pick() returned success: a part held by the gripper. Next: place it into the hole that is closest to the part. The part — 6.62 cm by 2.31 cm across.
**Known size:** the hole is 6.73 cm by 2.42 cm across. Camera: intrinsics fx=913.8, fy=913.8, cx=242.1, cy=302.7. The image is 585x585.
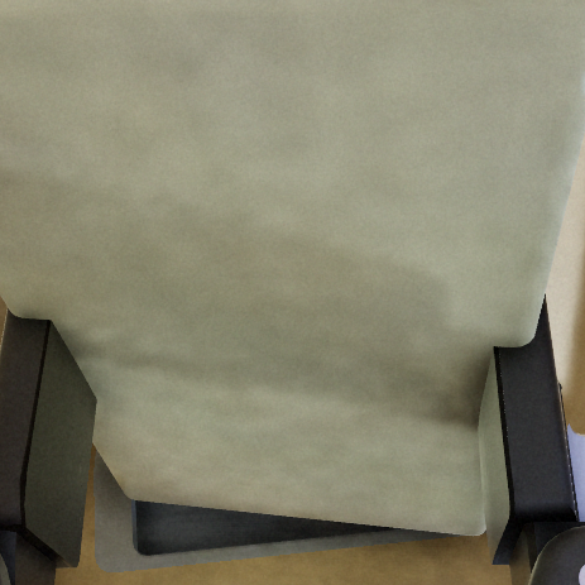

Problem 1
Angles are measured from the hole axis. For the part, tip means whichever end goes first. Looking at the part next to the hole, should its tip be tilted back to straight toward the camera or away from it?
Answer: Its tip should be tilted back toward the camera.
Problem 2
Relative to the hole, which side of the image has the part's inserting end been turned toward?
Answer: Right
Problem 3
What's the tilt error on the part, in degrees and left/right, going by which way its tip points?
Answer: 7.6° right
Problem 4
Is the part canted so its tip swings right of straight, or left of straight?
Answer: Right
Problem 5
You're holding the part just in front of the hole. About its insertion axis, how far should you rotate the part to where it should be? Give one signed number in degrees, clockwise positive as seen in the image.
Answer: -15.5°
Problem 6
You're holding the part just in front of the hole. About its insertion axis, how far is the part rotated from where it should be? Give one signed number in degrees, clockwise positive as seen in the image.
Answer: +15.5°
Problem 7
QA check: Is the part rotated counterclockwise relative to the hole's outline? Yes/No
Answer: No
